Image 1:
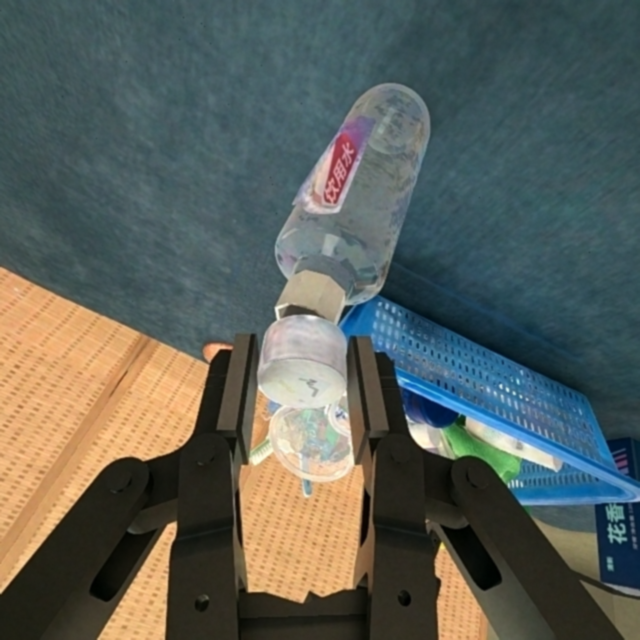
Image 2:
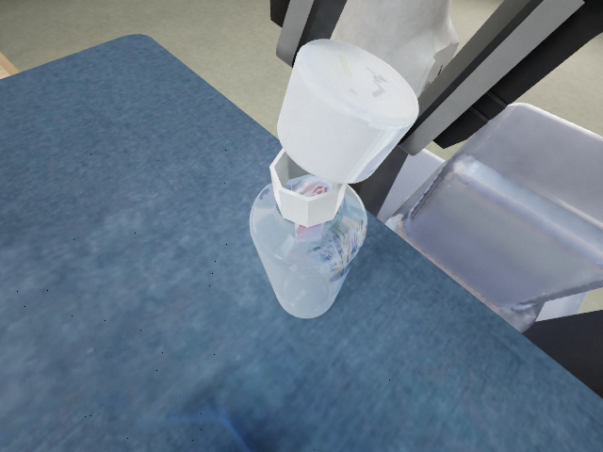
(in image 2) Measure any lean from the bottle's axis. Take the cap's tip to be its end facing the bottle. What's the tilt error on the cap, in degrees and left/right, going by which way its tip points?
18° left
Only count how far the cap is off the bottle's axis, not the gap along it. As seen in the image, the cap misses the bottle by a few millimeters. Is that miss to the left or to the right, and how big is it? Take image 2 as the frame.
To the right, 5.4 mm
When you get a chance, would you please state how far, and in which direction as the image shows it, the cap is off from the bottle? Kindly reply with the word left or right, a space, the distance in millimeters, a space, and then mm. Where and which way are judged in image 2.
right 5.4 mm
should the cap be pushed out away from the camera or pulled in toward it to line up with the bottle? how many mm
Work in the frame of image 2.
pulled in toward the camera, 1.2 mm
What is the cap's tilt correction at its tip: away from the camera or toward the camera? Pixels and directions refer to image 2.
The tip needs 4° away from the camera.
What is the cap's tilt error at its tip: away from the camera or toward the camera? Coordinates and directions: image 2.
The tip is off by 4° toward the camera.
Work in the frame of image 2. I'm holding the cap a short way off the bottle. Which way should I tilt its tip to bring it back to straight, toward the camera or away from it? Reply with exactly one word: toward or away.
away
